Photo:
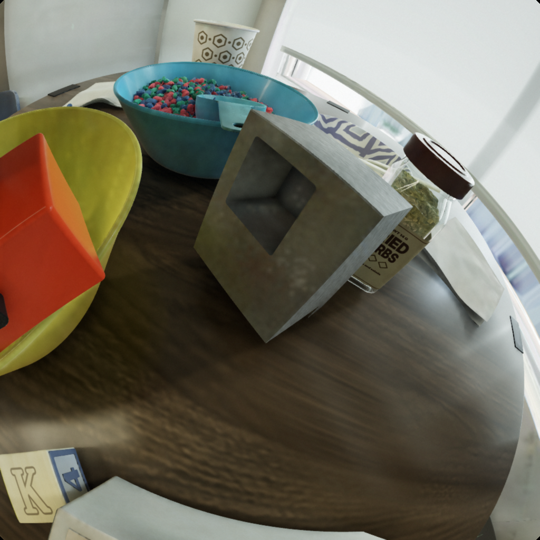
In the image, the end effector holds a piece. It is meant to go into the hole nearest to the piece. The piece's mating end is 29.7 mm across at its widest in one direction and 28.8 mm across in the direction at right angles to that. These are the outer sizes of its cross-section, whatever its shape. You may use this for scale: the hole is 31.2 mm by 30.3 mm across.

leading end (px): (70, 205)
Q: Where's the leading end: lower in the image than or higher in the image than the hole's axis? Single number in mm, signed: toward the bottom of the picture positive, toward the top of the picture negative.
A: -5.0
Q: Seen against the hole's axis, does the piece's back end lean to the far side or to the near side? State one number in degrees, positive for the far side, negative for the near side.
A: 15
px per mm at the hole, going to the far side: 2.2
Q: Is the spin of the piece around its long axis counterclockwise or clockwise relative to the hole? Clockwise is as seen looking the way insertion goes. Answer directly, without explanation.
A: clockwise
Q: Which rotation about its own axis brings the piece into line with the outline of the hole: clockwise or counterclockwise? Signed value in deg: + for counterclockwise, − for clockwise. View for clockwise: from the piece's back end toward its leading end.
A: 4
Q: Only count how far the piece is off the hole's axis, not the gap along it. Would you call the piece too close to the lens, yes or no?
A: No
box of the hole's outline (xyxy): [224, 135, 317, 256]
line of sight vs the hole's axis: 42°
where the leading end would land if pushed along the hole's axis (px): (250, 182)
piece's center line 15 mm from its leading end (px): (21, 237)
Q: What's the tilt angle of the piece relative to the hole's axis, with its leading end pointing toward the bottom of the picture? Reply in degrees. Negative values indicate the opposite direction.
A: -17
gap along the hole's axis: 60.1 mm
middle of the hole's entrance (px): (263, 195)
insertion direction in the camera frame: [0.65, -0.27, 0.71]
